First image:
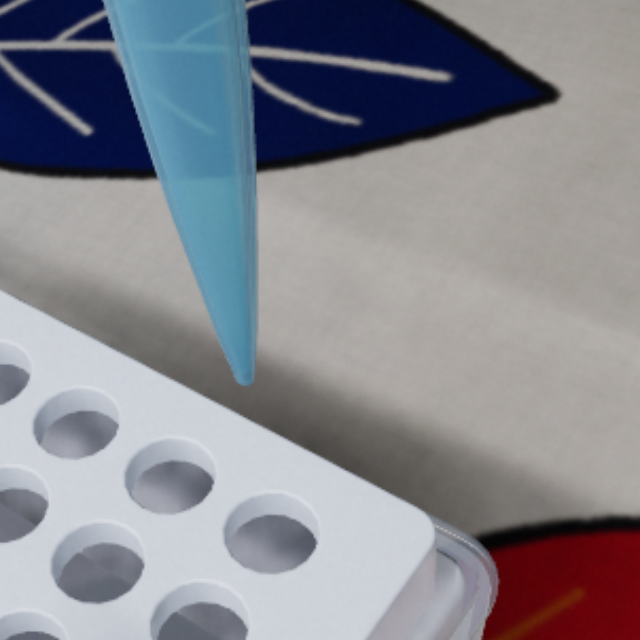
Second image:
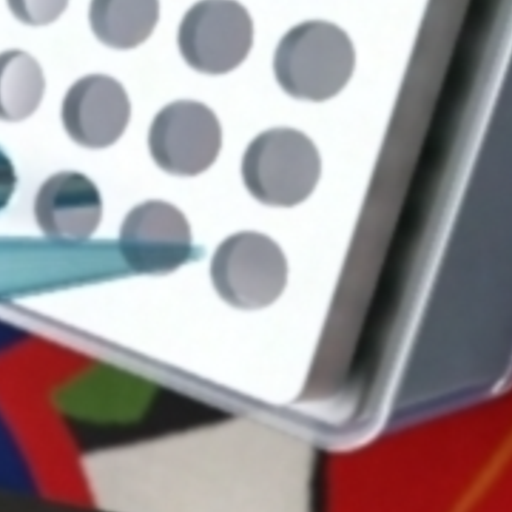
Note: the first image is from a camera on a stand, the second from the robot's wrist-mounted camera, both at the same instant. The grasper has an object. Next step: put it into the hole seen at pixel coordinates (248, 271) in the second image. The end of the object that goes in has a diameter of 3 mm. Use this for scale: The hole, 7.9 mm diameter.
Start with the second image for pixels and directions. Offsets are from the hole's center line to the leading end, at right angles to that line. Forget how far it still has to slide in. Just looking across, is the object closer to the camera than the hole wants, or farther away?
closer
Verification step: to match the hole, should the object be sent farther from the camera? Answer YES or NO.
YES
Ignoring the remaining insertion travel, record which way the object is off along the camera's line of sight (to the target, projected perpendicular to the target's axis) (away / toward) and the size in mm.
Toward, 3.2 mm
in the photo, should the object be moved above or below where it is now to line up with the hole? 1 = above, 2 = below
2
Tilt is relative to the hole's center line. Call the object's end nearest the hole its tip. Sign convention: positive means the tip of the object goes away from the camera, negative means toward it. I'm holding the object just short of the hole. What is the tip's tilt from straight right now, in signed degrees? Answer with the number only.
-12
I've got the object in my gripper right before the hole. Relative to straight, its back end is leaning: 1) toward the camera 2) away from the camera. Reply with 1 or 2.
2
